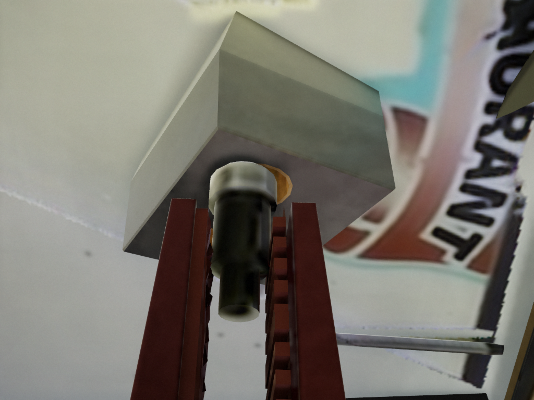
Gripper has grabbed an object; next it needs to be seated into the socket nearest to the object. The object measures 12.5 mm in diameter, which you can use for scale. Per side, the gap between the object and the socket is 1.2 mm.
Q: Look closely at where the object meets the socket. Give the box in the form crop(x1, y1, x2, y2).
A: crop(90, 80, 400, 390)
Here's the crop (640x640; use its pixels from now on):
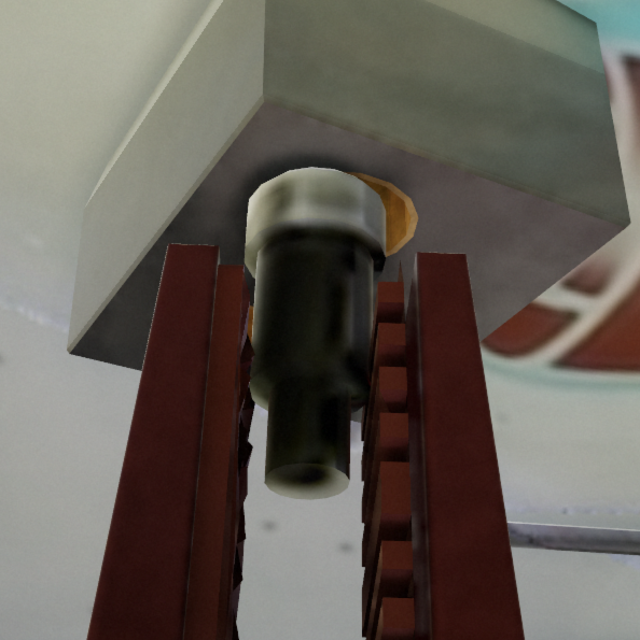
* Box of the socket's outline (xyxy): [256, 175, 411, 264]
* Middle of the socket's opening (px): [333, 222]
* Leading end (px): [316, 203]

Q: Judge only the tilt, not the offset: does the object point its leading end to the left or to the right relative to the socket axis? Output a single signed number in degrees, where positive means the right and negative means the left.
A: +2

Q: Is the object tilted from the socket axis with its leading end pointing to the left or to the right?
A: Right

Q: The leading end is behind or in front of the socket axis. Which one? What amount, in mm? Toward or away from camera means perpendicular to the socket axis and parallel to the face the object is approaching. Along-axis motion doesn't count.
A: In front, 7 mm

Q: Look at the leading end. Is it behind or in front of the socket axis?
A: In front
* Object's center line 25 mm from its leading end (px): [308, 449]
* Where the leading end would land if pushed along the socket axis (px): [316, 178]
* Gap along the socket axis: 3 mm

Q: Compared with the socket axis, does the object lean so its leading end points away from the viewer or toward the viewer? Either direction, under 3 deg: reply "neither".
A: neither

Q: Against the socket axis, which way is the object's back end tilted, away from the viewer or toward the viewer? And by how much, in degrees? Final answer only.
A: Toward, 1 deg
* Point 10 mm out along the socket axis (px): [334, 309]
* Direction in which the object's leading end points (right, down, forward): [0.01, -0.81, 0.58]
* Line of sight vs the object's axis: 52 deg
